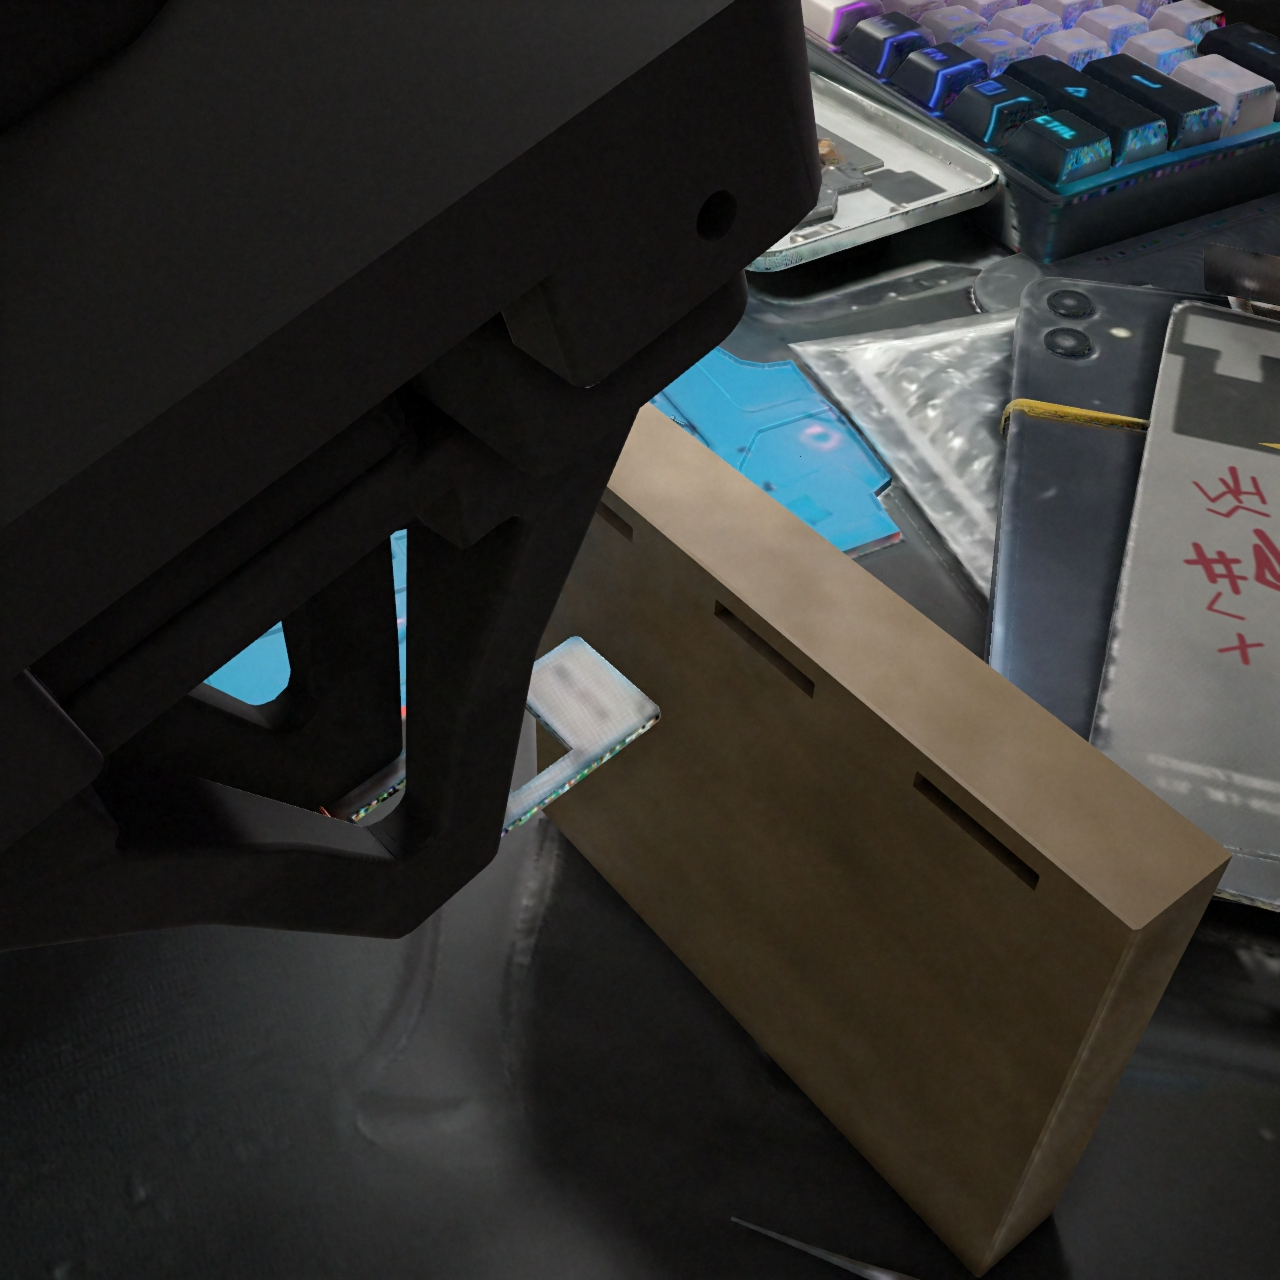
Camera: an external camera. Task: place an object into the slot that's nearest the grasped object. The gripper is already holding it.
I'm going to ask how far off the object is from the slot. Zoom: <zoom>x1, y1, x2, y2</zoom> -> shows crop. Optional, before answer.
<zoom>500, 470, 1000, 970</zoom>
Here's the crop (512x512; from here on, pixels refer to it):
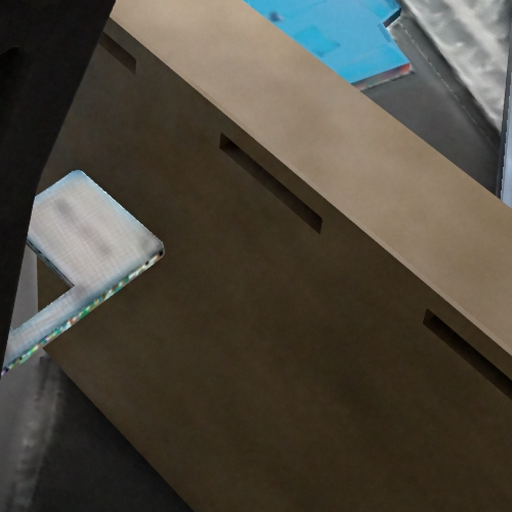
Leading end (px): [123, 208]
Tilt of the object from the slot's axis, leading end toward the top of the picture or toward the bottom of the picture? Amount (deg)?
6° up
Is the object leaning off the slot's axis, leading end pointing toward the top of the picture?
Yes
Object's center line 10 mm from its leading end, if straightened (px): [51, 247]
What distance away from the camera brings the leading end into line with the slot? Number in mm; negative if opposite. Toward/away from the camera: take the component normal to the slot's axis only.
-3
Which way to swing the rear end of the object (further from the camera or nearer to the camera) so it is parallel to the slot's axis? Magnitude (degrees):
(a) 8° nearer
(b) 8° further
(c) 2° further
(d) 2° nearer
a
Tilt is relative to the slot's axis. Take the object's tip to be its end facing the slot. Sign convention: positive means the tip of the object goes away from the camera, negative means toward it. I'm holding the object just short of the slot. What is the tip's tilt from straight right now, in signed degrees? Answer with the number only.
-8
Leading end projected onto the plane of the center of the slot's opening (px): [234, 147]
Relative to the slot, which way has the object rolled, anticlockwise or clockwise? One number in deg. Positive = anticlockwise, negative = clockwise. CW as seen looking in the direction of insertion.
1
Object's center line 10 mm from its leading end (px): [52, 256]
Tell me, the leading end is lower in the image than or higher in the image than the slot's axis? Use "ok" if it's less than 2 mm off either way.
Higher
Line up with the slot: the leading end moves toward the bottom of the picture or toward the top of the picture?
Down
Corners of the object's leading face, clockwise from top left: [81, 165], [166, 245], [167, 252], [82, 172]
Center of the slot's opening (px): [269, 182]
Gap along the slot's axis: 17 mm
